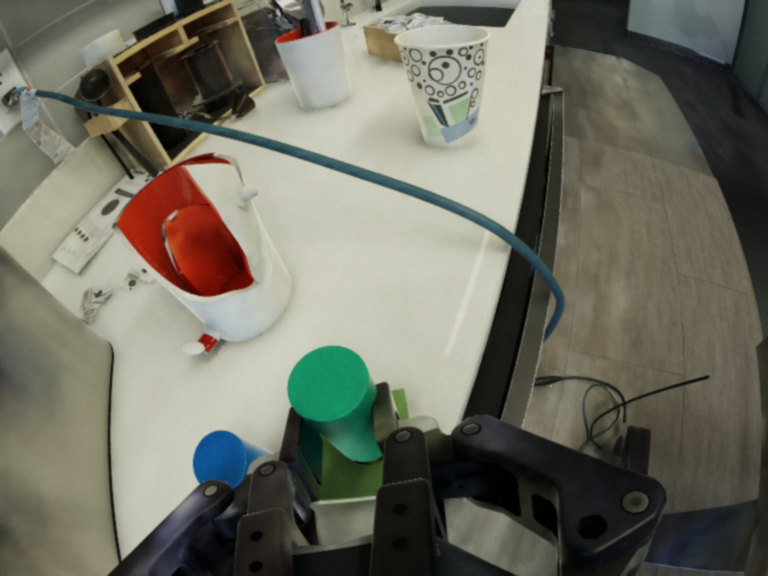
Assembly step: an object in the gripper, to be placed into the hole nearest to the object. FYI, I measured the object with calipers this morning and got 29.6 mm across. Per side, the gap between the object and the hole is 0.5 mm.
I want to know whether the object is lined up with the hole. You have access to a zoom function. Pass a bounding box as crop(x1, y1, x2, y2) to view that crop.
crop(310, 370, 440, 500)
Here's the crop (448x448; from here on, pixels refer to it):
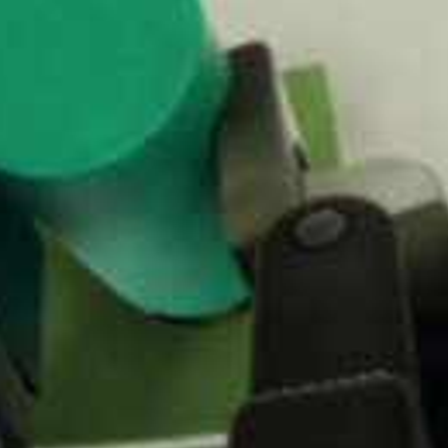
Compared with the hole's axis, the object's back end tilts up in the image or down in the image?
up
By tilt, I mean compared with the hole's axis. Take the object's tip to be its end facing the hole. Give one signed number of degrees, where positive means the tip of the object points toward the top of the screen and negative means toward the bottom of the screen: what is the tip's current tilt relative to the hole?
-4
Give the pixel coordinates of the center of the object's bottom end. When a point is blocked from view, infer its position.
(189, 218)
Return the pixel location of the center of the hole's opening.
(199, 225)
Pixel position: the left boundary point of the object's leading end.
(89, 219)
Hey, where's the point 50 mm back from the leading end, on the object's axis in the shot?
(86, 81)
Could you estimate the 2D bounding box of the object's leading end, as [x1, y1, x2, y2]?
[89, 123, 293, 317]
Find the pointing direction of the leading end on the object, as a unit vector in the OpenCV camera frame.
[0.18, 0.64, 0.75]
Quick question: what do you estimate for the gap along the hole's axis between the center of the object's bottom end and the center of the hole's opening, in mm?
6.0 mm
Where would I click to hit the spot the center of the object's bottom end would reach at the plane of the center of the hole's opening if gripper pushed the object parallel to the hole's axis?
(198, 227)
